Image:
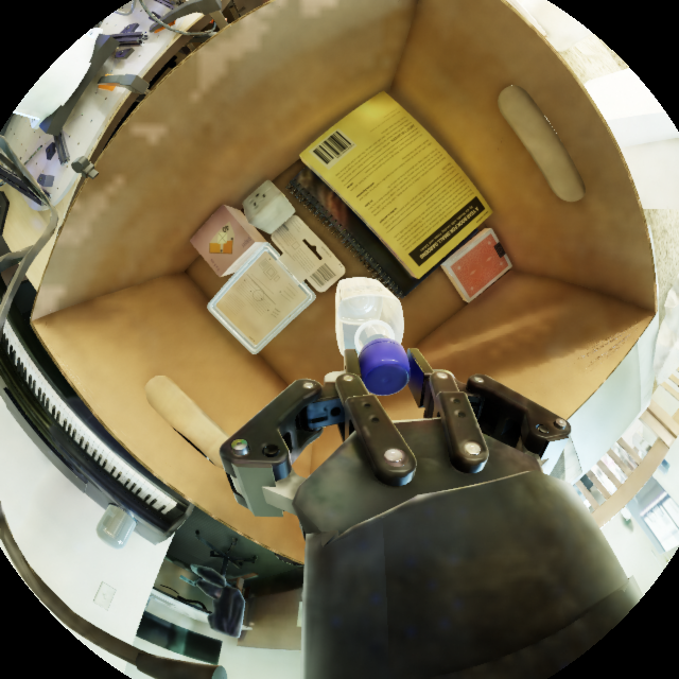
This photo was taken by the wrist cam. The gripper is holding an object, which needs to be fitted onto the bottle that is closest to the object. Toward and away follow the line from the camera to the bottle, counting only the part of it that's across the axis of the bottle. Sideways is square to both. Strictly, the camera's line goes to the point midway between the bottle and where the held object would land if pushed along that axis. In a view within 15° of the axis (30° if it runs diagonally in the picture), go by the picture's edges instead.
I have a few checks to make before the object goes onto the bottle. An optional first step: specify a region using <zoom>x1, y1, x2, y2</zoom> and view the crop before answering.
<zoom>320, 280, 430, 390</zoom>
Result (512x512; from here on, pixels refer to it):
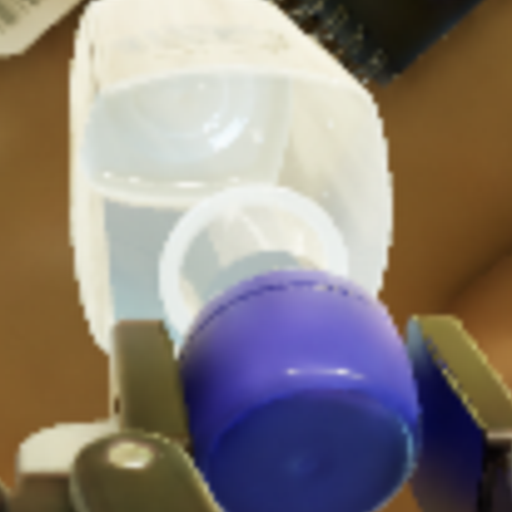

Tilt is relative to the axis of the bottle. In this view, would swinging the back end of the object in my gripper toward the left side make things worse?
Yes

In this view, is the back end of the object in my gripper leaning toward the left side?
Yes

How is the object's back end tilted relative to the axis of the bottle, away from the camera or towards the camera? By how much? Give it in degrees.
Away, 14°

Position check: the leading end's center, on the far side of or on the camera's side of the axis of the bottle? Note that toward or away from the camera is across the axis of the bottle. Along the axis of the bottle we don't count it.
Camera's side

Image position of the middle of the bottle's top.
(269, 316)

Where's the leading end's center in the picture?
(286, 354)

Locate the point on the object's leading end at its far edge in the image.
(318, 428)

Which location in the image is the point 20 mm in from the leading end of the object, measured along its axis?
(306, 453)

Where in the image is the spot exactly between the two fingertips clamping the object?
(286, 379)

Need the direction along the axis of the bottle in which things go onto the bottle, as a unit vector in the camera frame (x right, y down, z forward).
[-0.02, -0.35, 0.94]

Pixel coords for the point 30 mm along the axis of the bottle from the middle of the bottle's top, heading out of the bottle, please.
(300, 396)

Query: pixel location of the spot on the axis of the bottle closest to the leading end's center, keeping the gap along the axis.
(302, 401)

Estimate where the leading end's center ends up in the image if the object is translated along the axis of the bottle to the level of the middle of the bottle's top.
(255, 274)
